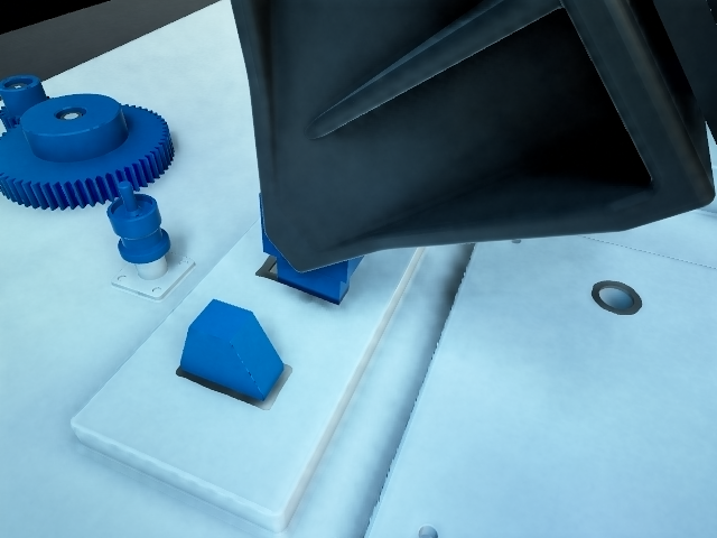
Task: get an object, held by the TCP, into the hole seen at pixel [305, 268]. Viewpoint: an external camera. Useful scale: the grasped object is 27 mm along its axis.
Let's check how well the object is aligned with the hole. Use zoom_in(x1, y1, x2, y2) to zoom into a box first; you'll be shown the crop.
zoom_in(220, 220, 450, 450)
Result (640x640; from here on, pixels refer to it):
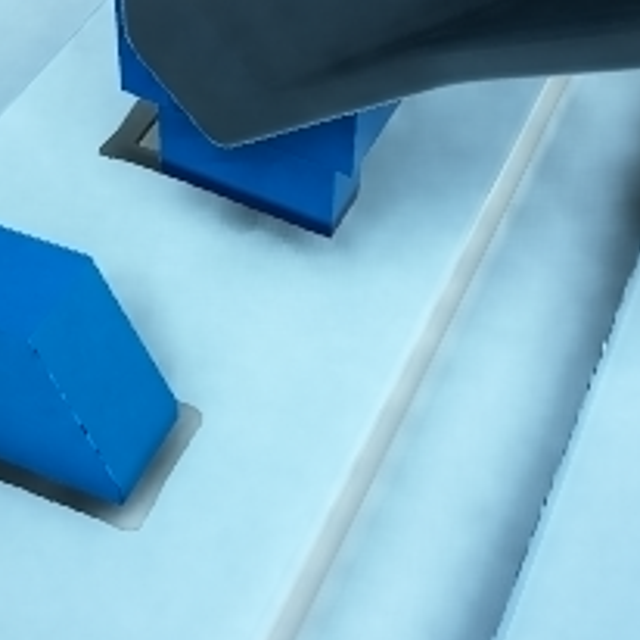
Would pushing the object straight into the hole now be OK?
Not yet. Tilt the object's back end 3 degrees left and 3 degrees to the far side, pivoting on its bottom. Shift the object 2.1 mm left and 14.8 mm to the far side. Then slide it straight in.
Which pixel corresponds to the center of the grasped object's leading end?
(264, 176)
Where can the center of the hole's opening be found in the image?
(239, 137)
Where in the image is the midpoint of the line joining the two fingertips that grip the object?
(213, 38)
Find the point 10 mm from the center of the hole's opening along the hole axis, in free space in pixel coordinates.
(233, 58)
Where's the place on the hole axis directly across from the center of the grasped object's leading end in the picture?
(234, 70)
